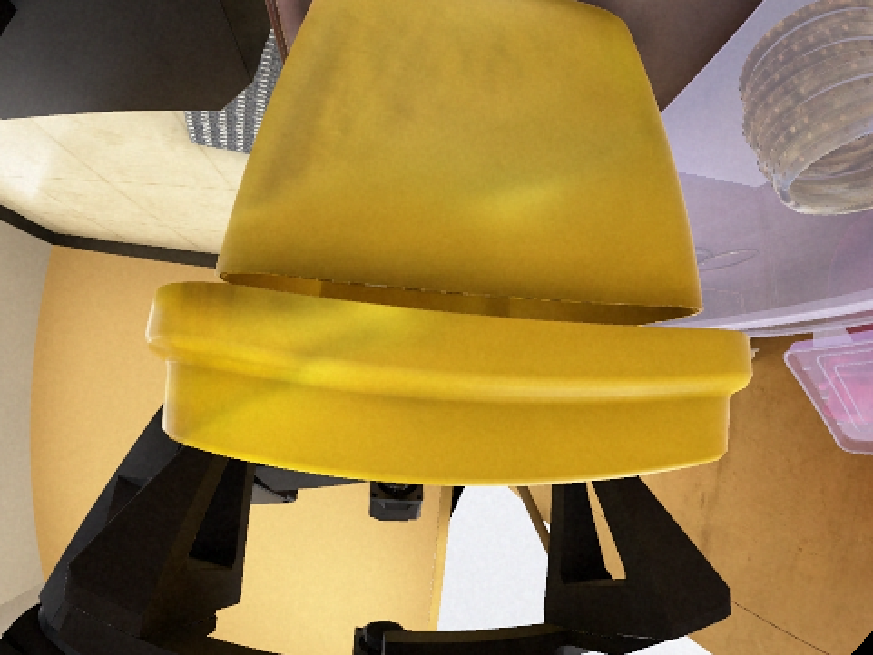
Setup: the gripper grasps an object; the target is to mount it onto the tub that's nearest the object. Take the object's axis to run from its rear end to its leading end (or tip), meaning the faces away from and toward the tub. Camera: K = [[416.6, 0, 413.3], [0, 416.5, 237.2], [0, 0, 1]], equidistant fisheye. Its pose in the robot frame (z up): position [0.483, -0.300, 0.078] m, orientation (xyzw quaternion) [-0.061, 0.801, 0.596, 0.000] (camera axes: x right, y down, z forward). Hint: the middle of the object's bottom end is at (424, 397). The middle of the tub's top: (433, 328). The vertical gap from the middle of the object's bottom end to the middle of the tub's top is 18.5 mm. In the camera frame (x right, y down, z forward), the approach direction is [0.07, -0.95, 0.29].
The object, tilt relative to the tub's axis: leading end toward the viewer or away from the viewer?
Away
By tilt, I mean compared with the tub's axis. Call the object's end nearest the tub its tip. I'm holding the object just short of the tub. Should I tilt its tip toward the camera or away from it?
Toward the camera.
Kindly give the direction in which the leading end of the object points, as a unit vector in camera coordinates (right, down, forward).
[0.08, -0.86, 0.50]
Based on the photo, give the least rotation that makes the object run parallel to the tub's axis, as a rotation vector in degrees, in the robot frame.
[-13, -1, 0]
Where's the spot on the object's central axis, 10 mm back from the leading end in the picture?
(421, 436)
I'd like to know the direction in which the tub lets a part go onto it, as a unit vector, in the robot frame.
[0.00, 0.00, -1.00]
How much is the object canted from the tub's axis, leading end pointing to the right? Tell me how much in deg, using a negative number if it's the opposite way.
-0.3
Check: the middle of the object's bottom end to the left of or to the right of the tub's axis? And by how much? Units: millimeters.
1.1 mm left
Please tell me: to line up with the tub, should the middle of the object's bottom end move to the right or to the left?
Right
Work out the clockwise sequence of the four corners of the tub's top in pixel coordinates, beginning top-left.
(180, 258), (734, 304), (506, 344), (313, 329)
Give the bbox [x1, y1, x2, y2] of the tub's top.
[180, 258, 734, 344]
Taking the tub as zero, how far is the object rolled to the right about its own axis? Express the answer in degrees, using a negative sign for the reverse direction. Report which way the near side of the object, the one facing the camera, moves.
0.8
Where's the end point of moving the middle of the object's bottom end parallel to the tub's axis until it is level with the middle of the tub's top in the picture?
(429, 325)
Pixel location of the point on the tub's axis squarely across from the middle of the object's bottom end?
(428, 395)
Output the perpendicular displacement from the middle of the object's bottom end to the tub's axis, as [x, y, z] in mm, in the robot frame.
[-2.2, 8.0, 0.0]
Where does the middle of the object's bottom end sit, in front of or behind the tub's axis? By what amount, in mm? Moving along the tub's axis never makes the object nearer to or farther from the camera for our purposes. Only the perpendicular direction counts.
Hard to tell from this view: probably between 21.0 mm in front and 6.0 mm behind. A closer look or another angle would help.
